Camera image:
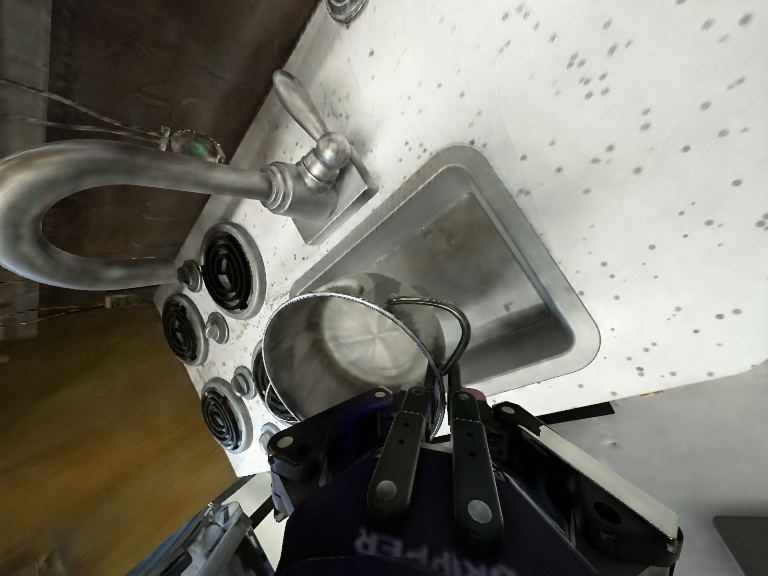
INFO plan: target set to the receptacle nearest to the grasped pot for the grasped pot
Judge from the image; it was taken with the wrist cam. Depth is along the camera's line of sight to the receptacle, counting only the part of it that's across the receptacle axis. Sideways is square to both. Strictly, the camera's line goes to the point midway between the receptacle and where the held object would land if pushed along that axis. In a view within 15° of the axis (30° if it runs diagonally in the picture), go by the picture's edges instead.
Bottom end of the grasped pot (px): [377, 335]
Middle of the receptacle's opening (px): [398, 315]
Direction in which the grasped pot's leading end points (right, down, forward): [0.33, -0.36, 0.87]
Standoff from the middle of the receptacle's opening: 28 mm
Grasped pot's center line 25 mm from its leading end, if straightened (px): [360, 346]
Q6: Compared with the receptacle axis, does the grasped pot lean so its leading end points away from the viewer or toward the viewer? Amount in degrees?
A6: Away, 1°
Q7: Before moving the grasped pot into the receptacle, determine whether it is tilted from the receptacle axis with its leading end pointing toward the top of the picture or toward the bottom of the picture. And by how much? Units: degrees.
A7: Up, 13°
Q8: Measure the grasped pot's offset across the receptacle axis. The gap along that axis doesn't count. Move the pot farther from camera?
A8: No
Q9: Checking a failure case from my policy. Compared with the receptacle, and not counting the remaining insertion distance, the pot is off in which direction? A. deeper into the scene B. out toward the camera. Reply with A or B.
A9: A
